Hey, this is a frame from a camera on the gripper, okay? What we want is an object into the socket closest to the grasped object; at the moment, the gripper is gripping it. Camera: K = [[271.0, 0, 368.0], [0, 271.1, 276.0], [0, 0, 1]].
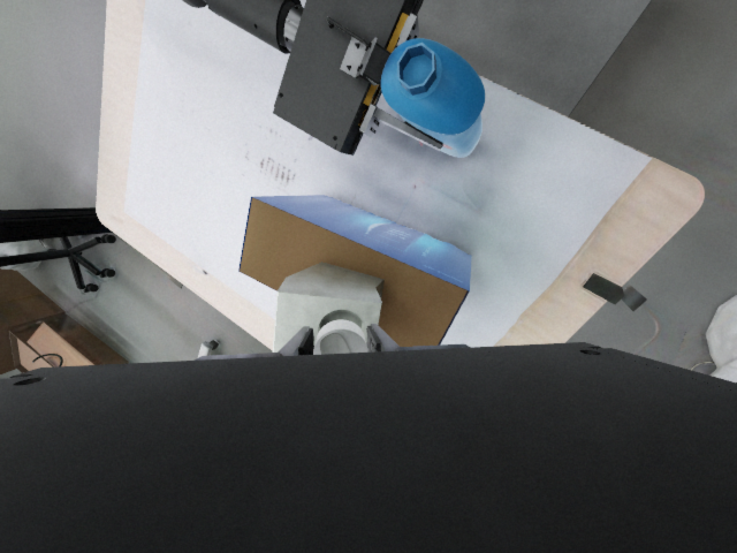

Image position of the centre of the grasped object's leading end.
(340, 342)
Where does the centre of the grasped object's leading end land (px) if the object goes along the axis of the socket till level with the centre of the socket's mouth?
(340, 322)
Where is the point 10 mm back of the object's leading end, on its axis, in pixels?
(340, 350)
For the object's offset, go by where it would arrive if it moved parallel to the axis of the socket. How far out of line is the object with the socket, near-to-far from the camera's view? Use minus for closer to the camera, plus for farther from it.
-7.2 mm
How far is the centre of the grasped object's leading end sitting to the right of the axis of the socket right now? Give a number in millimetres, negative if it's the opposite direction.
-0.6
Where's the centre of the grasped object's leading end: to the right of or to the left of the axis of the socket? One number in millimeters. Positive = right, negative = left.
-0.6
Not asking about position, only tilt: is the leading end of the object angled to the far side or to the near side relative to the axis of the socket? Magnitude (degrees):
far side, 2°
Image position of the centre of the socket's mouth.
(341, 331)
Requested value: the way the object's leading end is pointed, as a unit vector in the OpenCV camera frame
[-0.10, -0.23, 0.97]
